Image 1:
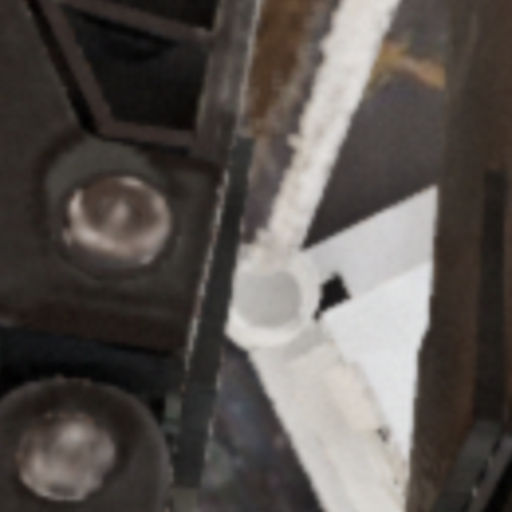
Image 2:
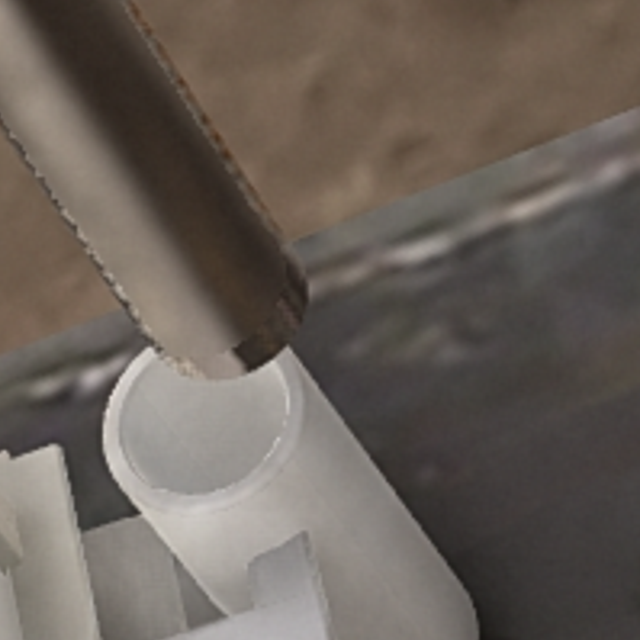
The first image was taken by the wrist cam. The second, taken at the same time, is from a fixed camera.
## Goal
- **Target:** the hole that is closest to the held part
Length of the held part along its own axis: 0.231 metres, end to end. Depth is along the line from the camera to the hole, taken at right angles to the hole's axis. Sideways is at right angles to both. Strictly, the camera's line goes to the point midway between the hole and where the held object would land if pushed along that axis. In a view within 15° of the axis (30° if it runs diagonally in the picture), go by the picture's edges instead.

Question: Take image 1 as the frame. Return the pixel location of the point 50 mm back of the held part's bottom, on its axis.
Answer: (273, 187)
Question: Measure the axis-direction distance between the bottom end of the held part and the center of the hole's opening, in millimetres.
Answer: 19 mm
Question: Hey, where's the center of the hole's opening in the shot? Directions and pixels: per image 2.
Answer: (202, 414)
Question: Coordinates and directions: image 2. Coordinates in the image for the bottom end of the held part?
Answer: (226, 303)
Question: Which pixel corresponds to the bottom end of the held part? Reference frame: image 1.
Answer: (261, 234)
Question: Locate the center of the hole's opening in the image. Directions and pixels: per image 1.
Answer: (270, 289)
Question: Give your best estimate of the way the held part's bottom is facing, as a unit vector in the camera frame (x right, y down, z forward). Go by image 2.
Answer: [0.32, 0.45, 0.83]
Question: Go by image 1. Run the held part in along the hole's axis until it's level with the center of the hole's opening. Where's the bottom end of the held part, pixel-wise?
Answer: (258, 246)
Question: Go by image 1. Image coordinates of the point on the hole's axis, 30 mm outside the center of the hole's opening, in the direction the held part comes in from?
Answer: (276, 275)
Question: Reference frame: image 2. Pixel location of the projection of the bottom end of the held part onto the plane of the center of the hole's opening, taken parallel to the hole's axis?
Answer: (296, 398)
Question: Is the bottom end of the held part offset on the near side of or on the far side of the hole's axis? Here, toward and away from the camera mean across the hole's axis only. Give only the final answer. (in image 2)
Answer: Near side
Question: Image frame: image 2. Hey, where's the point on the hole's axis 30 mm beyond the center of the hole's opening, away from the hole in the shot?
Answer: (89, 266)
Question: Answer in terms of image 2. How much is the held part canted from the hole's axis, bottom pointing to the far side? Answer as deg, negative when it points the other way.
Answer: 1.6
